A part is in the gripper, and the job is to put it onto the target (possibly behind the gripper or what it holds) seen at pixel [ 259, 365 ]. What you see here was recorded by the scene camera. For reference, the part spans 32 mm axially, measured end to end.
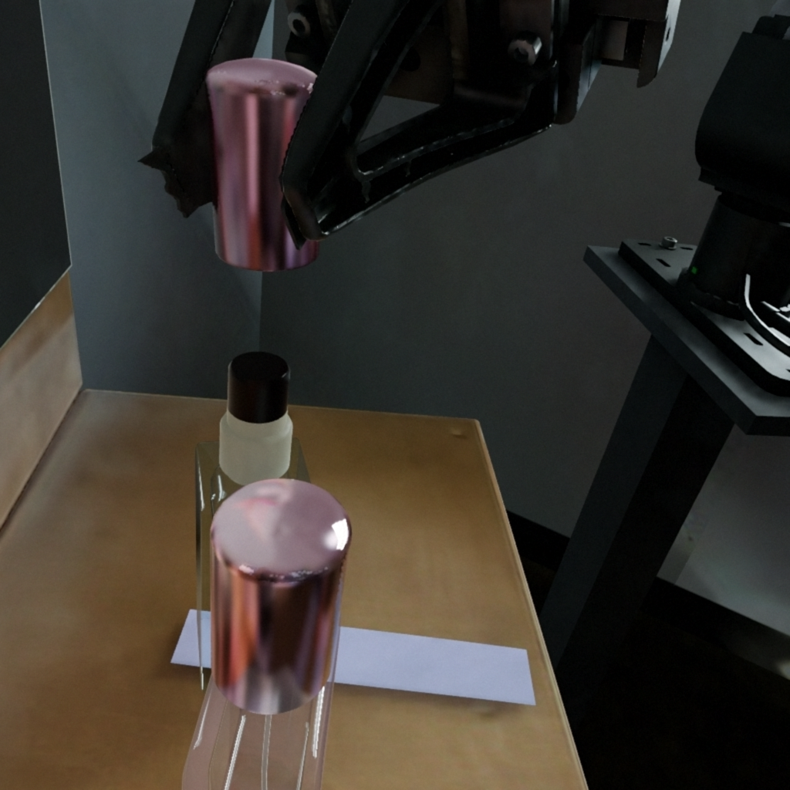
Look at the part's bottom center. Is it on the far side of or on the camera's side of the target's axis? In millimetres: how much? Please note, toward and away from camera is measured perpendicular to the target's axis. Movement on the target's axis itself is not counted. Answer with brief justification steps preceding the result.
Bottom at (268, 251), target at (259, 365)
Gap along the axis ≈ 25.2 mm
Pushed straight on, it lands at (262, 367)
Its miss has a component of 1.5 px towards the camera
Scale that way ≈ 2.52 px/mm
Offset = 1.5 / 2.52 = 0.6 mm
Answer: 0.6 mm to the camera's side
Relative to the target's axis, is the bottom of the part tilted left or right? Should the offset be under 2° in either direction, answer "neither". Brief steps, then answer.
Bottom at (268, 251)
30 mm back along its center line: (264, 75)
If it were straight, that would be at (276, 76)
The difference has a component of 12.3 px left
At about 6.33 px/mm, that's 12.3 / 6.33 = 1.9 mm
Its upper end leans asin(1.9 / 30) = 4° that way, so its bottom points right
Answer: Right
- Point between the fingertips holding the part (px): (232, 195)
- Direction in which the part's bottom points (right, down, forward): [-0.08, 0.83, 0.55]
